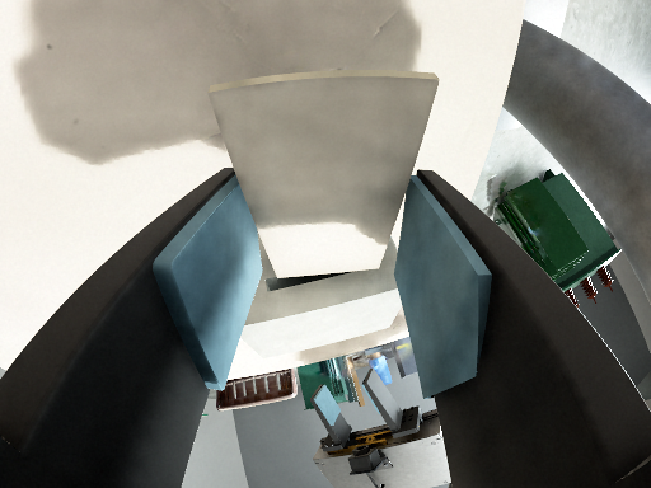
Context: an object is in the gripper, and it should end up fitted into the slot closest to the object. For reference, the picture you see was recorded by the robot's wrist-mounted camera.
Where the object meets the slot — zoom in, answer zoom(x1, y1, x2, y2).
zoom(170, 20, 530, 380)
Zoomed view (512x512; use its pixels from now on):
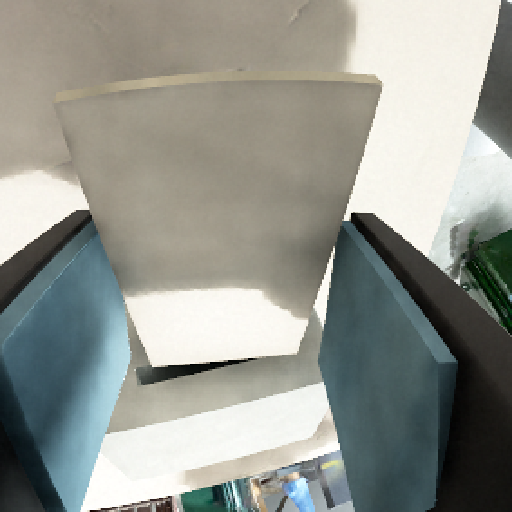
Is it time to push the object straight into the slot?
Not yet. Tilt the object's rear end 5.2 deg away from the viewer, pivoting on its leading end. Roll it 8.9 deg anticlockwise, as seen from its rear end. Shift the object 3.7 mm to the left and 1.4 mm away from the viewer. Then push it straight in.
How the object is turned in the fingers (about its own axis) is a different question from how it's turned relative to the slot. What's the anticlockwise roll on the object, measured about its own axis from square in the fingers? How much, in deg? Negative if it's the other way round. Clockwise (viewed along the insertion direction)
7.2
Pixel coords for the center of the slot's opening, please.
(210, 360)
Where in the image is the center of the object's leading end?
(224, 356)
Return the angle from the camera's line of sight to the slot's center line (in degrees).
28.2 deg
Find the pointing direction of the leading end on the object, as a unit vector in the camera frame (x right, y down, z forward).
[0.01, 0.48, 0.88]
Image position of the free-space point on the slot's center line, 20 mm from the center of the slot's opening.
(206, 317)
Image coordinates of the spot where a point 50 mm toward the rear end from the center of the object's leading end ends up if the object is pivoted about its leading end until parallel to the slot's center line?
(220, 194)
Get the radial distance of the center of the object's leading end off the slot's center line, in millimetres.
4.0 mm
